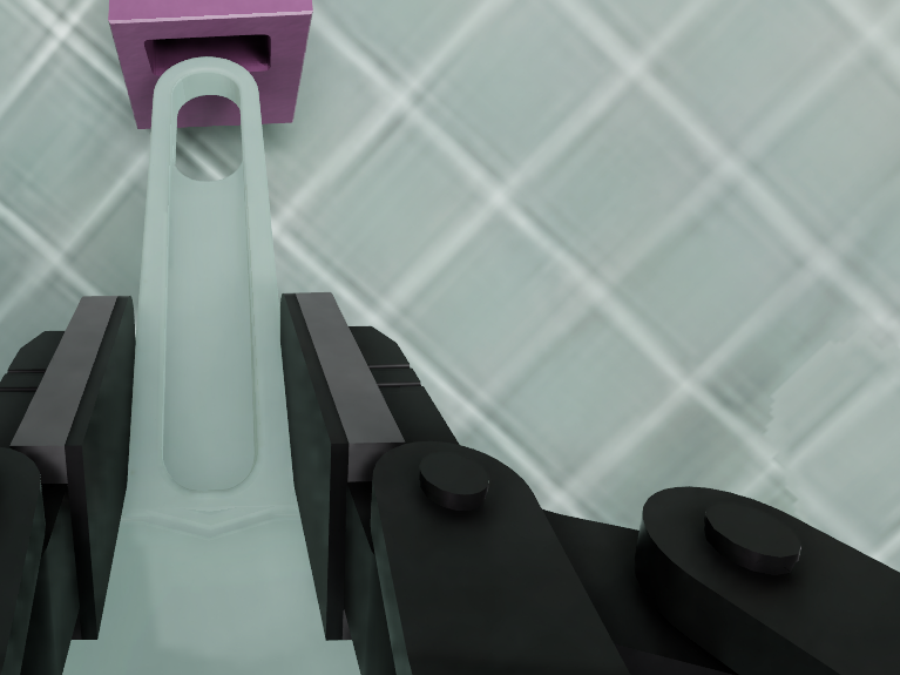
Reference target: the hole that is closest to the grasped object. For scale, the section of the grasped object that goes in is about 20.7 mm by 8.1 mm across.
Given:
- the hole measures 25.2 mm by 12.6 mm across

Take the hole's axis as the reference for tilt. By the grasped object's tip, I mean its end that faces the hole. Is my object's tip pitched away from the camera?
Yes.
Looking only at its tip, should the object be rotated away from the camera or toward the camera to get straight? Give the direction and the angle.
Toward the camera, 10°
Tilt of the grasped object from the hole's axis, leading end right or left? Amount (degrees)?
right, 1°
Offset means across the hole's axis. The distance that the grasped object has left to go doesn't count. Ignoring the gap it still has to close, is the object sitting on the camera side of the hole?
No
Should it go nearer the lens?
Yes
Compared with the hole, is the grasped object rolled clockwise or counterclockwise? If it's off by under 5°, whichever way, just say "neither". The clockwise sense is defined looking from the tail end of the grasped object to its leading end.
neither
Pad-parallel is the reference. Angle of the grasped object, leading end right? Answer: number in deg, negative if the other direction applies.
1
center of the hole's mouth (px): (209, 56)
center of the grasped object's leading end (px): (208, 68)
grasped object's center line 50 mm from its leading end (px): (209, 293)
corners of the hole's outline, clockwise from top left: (143, 39), (273, 33), (269, 70), (150, 76)
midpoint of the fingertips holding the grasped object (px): (207, 378)
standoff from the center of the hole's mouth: 1.1 mm
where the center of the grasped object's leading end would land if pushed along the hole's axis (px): (208, 63)
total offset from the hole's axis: 2.7 mm
